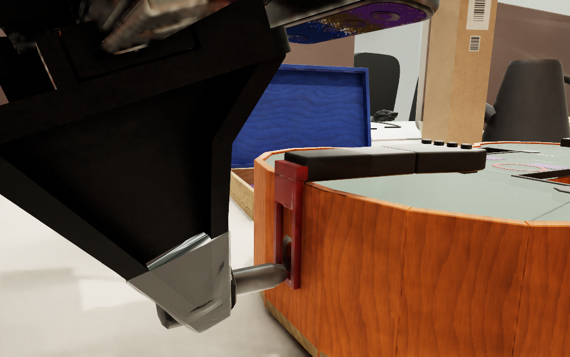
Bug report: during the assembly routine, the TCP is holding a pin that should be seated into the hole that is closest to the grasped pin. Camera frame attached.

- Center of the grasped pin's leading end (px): (284, 272)
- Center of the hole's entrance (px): (283, 240)
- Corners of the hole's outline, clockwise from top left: (277, 203), (291, 210), (290, 277), (276, 267)
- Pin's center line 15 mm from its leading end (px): (244, 280)
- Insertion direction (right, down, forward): [0.88, -0.08, 0.48]
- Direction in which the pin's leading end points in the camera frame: [0.87, -0.07, 0.49]
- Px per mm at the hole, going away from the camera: 1.3
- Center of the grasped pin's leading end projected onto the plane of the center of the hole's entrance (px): (288, 271)
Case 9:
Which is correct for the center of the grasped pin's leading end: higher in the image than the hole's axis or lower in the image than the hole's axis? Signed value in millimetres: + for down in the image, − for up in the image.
11.1
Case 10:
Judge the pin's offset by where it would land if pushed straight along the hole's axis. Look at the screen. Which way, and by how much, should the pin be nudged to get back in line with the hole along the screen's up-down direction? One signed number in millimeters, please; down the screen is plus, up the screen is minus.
-11.1 mm
